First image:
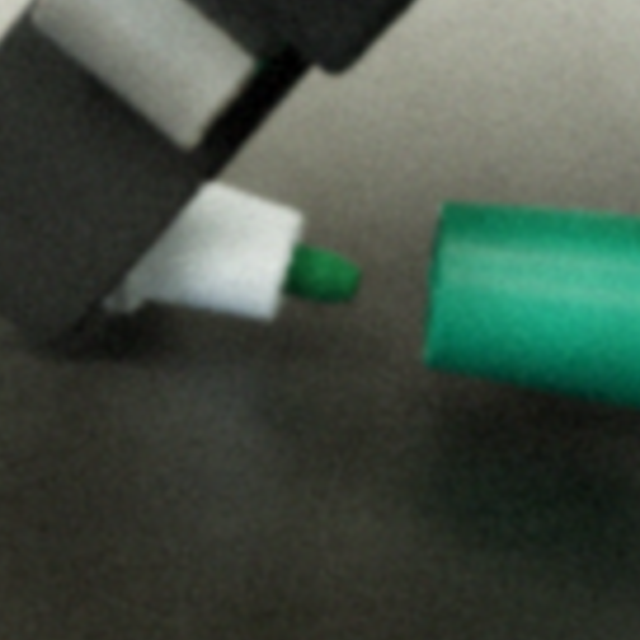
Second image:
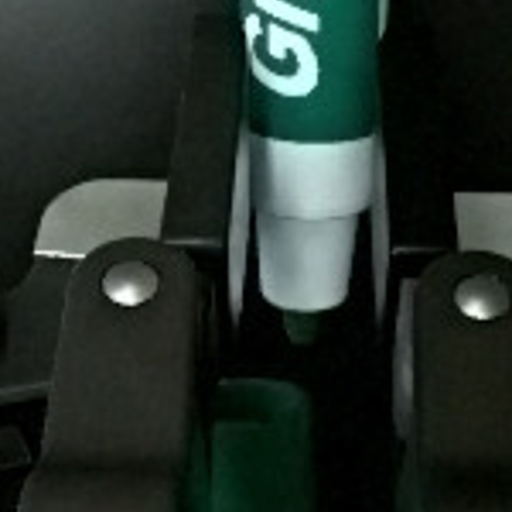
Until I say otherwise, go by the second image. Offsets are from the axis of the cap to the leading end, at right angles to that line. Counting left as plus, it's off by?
-7.6 mm
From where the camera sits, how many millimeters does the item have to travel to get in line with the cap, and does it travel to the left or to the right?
7.6 mm, to the left
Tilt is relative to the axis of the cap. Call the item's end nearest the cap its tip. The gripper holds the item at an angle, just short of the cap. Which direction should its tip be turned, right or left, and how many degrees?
Right, 4 degrees
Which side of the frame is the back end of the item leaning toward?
Right
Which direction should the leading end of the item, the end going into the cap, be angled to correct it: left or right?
right
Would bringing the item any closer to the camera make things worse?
No
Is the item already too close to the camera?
No
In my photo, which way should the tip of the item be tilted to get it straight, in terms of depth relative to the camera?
Toward the camera
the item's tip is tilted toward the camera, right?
no
